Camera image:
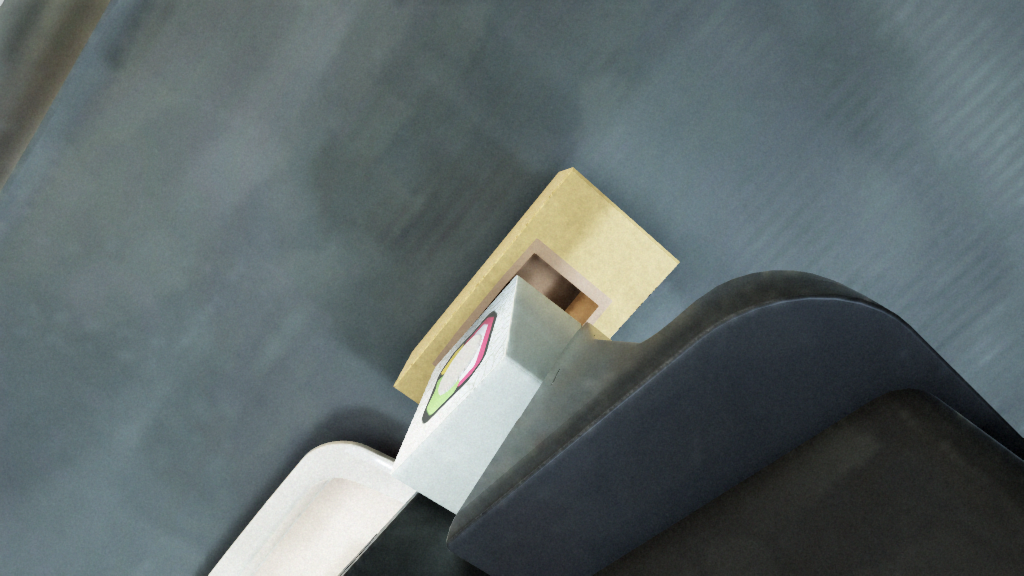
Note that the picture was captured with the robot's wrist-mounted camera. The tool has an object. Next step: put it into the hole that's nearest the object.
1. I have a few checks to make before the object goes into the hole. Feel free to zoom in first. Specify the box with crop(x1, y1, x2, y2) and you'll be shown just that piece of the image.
crop(280, 140, 660, 520)
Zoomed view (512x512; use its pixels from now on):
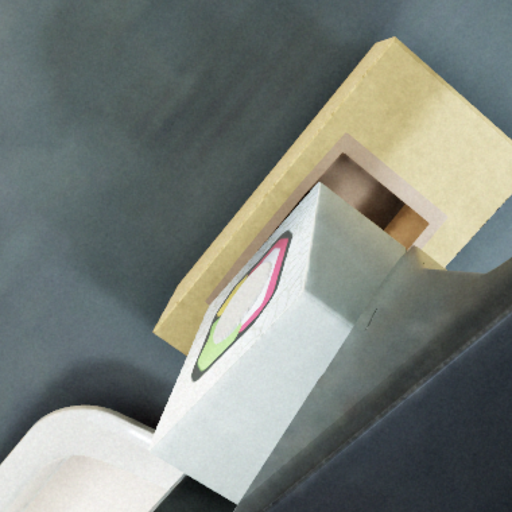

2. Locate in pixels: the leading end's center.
(303, 277)

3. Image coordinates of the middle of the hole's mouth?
(325, 260)

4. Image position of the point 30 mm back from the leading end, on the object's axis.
(285, 383)

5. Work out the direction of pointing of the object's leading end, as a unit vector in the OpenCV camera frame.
[0.07, -0.40, 0.91]

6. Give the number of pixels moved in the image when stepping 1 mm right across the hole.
4.6

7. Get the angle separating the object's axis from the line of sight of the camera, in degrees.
32 degrees

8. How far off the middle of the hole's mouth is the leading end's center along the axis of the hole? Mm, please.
8.5 mm

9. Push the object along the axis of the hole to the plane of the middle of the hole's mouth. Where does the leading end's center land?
(302, 263)

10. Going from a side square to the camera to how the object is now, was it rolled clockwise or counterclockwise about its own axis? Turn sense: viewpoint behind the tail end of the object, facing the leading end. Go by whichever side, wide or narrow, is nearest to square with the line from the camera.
clockwise

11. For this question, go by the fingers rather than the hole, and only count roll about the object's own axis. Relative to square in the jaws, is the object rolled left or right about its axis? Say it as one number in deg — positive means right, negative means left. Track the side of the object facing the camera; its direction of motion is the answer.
0

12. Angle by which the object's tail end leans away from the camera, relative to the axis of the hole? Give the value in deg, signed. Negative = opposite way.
10

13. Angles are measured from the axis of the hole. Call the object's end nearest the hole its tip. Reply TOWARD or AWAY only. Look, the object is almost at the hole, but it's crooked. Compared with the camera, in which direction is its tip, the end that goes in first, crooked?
TOWARD

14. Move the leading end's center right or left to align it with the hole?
right

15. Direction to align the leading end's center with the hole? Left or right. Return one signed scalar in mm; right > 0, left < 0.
4.9

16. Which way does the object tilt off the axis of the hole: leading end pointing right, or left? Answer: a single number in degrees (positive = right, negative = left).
7

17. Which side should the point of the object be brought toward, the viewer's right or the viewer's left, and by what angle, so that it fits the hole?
The viewer's left, 7°

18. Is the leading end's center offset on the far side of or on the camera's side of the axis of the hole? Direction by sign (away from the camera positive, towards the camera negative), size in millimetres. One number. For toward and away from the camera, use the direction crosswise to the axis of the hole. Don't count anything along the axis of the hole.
0.2
